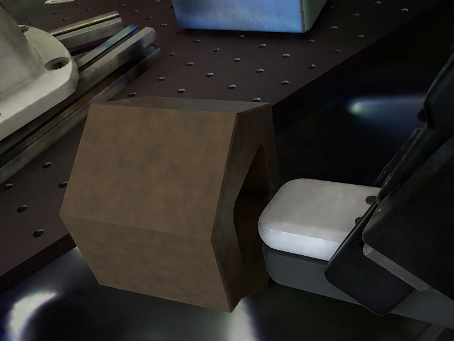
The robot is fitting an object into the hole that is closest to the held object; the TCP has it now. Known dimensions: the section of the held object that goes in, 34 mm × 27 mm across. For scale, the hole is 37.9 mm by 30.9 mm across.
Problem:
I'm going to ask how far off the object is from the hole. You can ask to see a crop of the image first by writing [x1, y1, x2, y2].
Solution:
[150, 71, 420, 341]
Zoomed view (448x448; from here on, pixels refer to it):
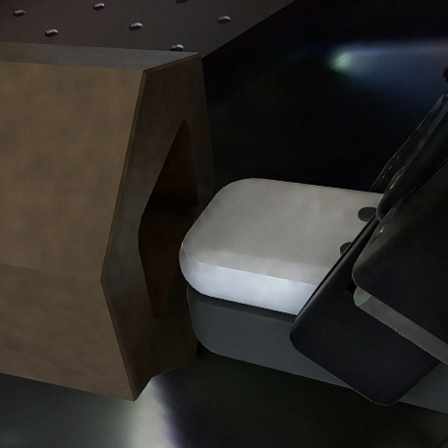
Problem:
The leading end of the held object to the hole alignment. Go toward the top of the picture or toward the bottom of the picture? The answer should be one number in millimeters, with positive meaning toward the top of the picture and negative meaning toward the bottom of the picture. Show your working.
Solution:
Leading end at [205, 257], hole at [171, 217]
Gap along the axis ≈ 7.2 mm
Pushed straight in, it lands at [174, 252]
Its miss has a component of 34.4 px toward the bottom of the picture
Scale that way ≈ 4.42 px/mm
Offset = 34.4 / 4.42 = 7.8 mm
Final answer: 7.8
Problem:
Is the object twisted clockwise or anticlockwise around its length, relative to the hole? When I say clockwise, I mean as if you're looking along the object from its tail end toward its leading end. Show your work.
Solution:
Across its leading end, its midline runs from [197, 211] to [213, 299]
Matched to the hole, that would run from [193, 217] to [216, 293]
So it's rolled about 9° clockwise
Final answer: clockwise
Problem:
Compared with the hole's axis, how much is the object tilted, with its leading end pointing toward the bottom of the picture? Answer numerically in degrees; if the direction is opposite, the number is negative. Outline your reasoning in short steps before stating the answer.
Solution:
Leading end at [205, 257]
20 mm back along its center line: [289, 272]
If it were straight, that would be at [293, 270]
The difference has a component of 3.1 px toward the bottom of the picture
At about 4.64 px/mm, that's 3.1 / 4.64 = 0.7 mm
Its tail end leans asin(0.7 / 20) = 2° that way, so its leading end points toward the top of the picture
Final answer: -2
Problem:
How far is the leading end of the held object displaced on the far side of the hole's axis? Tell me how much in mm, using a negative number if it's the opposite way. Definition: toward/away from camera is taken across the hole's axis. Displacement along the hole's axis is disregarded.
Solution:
6.9
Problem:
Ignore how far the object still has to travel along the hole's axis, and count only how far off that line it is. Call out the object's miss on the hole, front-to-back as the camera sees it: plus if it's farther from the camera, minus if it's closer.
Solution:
+6.9 mm
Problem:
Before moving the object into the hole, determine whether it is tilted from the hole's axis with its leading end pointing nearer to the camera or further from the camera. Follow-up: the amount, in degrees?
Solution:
11° further
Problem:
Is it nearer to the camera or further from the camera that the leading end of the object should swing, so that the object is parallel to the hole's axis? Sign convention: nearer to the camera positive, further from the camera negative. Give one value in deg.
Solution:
11
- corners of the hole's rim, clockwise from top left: [186, 110], [199, 205], [155, 327], [134, 232]
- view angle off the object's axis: 66°
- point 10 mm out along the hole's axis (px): [214, 223]
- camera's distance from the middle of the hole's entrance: 17.5 cm
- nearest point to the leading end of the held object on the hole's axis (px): [202, 221]
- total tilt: 11°
